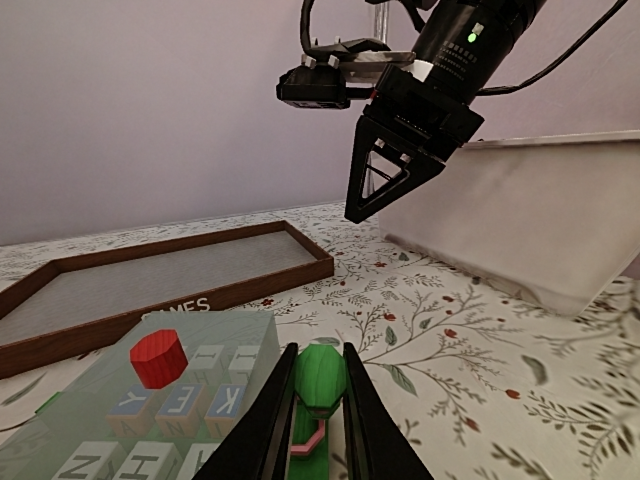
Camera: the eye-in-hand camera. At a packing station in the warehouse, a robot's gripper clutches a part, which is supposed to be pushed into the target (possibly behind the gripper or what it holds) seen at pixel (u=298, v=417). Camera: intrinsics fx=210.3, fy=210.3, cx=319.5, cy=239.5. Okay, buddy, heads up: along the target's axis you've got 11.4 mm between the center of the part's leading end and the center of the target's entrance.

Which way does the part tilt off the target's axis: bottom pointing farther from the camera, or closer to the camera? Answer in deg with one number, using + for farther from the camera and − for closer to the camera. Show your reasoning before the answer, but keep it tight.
Bottom at (321, 396)
50 mm back along its center line: (320, 379)
If it were straight, that would be at (317, 335)
The difference has a component of 37.7 px closer to the camera
At about 1.82 px/mm, that's 37.7 / 1.82 = 20.7 mm
Its tail end leans asin(20.7 / 50) = 24° that way, so its bottom points farther from the camera
Final answer: 24

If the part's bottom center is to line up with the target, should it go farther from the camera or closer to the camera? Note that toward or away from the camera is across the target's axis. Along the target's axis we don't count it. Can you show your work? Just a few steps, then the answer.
Bottom at (321, 396), target at (298, 417)
Gap along the axis ≈ 11.4 mm
Pushed straight in, it lands at (322, 407)
Its miss has a component of 4.6 px farther from the camera
Scale that way ≈ 1.8 px/mm
Offset = 4.6 / 1.8 = 2.6 mm
Final answer: Closer

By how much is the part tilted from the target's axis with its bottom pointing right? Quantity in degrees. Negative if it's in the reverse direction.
2

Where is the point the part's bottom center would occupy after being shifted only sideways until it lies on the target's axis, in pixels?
(296, 405)

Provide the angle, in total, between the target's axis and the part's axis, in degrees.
25°
